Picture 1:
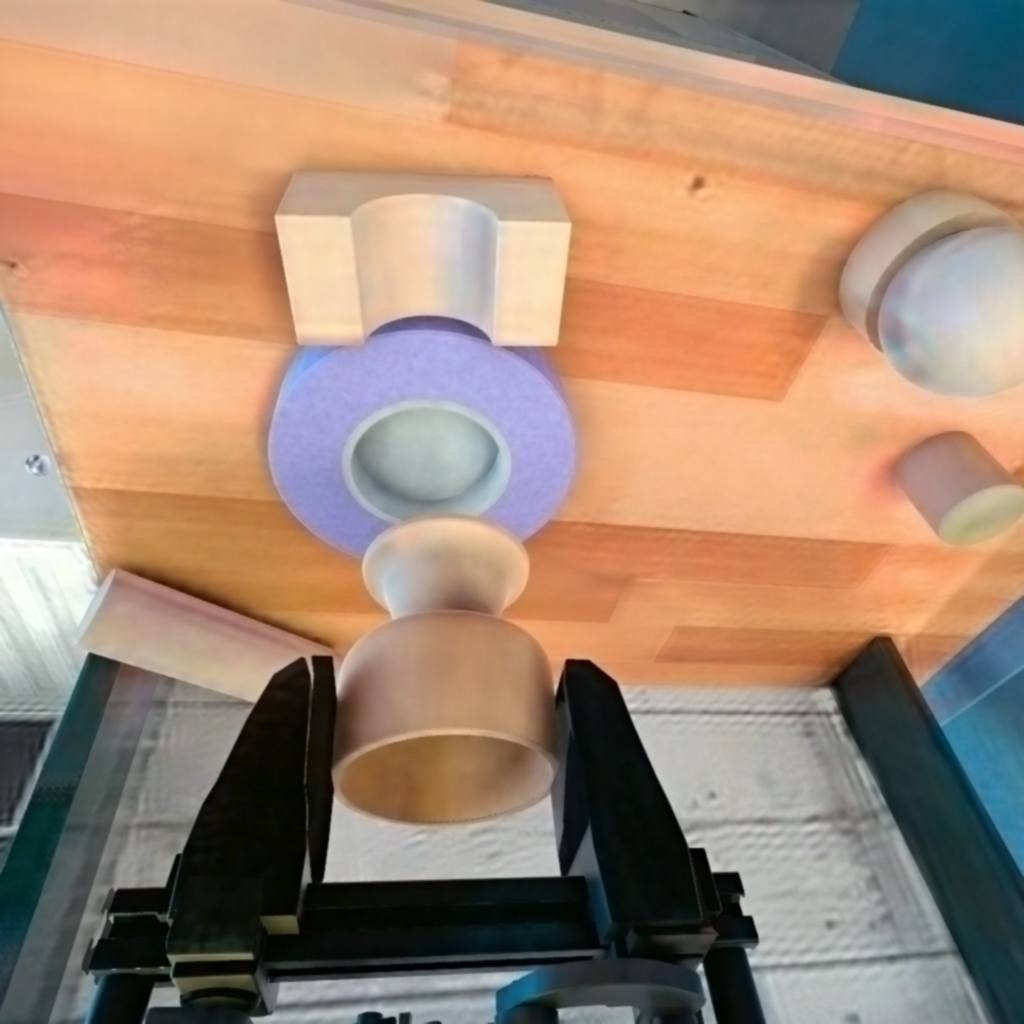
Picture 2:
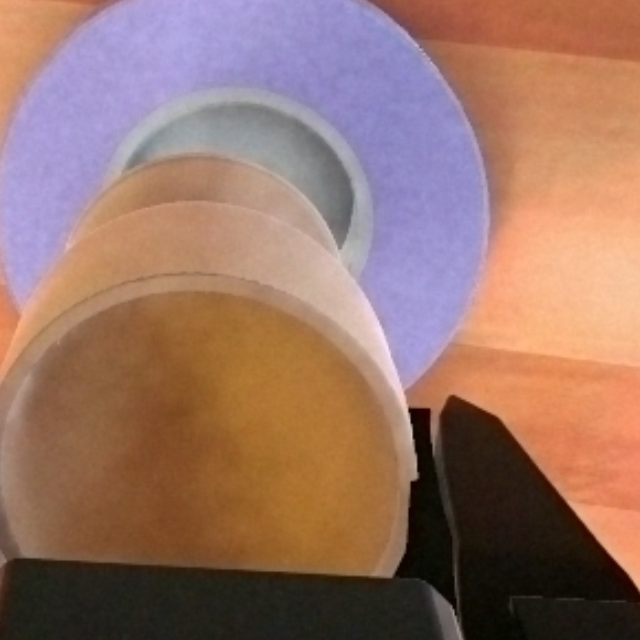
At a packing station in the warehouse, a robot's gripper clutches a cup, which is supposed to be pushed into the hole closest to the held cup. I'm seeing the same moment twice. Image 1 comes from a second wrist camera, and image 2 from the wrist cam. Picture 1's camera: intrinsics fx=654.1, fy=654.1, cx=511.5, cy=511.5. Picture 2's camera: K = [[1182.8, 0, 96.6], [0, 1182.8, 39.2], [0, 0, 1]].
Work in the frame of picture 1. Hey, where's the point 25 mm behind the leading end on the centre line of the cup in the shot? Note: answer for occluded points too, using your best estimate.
(447, 652)

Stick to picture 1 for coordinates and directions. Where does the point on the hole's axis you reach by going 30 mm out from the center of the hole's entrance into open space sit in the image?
(428, 543)

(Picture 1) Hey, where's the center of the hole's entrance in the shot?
(427, 469)

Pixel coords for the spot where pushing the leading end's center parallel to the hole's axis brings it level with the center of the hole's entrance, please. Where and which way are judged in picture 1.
(443, 475)

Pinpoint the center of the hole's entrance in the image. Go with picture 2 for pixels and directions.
(233, 220)

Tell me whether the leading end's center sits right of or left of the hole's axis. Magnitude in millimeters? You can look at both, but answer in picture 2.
4.8 mm left

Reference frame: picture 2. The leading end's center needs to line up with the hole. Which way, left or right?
right

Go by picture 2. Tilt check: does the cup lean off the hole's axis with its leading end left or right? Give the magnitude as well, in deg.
1.4 degrees left

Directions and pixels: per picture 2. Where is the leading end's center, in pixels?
(200, 288)

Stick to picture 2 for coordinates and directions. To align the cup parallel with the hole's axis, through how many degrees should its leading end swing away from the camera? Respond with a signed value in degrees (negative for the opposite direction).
-1.5

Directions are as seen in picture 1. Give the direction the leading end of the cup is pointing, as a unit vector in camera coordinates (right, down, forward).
[-0.07, -0.71, 0.70]

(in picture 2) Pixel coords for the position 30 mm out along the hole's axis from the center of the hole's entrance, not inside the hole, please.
(232, 283)

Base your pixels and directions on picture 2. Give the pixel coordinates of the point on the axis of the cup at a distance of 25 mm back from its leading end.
(199, 358)

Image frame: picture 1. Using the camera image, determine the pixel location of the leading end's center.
(447, 569)

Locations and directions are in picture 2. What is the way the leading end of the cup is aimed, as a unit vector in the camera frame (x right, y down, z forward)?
[0.10, -0.16, 0.98]

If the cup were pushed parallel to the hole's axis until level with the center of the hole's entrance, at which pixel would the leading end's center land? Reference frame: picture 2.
(208, 208)

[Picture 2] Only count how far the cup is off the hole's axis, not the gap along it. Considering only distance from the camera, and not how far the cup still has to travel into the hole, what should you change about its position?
Move it farther from the camera

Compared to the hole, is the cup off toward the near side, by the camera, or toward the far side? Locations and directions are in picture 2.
Toward the near side, 1.9 mm.

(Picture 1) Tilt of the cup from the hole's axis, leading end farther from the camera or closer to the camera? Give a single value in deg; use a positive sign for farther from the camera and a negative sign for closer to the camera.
-1.4
